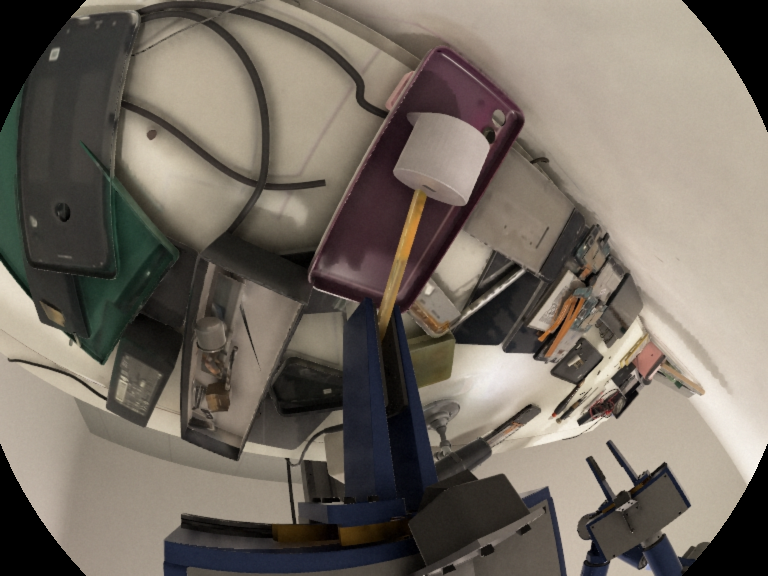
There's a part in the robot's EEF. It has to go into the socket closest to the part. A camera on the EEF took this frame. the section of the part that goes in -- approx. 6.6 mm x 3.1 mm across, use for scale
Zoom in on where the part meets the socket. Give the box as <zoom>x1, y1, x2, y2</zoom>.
<zoom>360, 150, 460, 250</zoom>
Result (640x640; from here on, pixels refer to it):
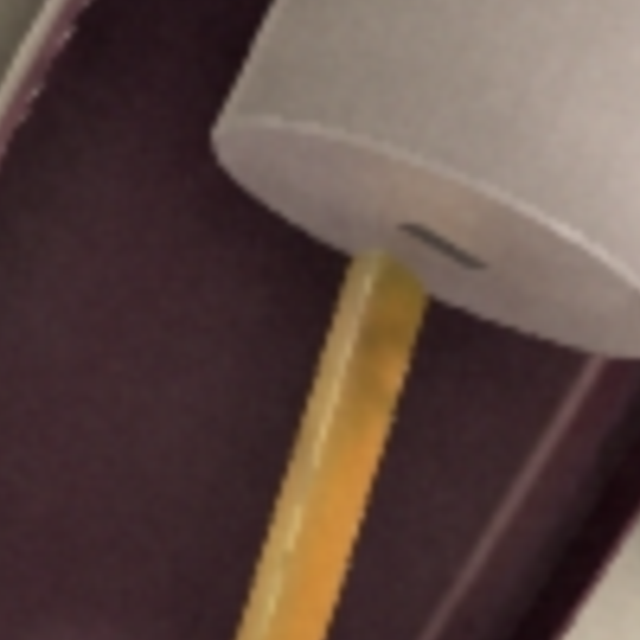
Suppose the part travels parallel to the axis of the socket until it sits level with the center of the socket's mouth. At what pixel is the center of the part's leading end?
(401, 246)
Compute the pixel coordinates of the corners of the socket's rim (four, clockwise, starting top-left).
(392, 223), (418, 223), (494, 270), (467, 268)
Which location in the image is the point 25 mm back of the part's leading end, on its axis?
(299, 570)
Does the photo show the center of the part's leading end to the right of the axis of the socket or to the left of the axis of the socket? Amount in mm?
Left, 2.9 mm
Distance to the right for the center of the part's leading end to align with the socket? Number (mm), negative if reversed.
2.9
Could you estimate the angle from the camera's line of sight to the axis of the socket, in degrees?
77 degrees
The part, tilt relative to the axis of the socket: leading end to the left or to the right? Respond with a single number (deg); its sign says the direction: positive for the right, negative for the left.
-7
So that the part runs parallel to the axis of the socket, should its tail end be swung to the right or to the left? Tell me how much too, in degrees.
Left, 7 degrees
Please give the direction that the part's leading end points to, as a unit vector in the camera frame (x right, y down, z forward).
[0.30, -0.95, -0.03]
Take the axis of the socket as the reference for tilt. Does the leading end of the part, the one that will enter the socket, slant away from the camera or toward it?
away
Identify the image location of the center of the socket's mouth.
(444, 246)
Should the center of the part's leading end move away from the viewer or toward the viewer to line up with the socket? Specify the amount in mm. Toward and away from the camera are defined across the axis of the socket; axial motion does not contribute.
Toward, 5.7 mm
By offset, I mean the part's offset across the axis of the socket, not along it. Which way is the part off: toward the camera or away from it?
Away from the camera, 5.7 mm.
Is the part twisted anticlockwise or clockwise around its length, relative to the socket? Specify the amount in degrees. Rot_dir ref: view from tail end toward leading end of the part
Can't tell exactly from this view: probably between 41 degrees clockwise and 6 degrees clockwise. I'd look again from closer, or from another side.
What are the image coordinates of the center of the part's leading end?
(394, 263)
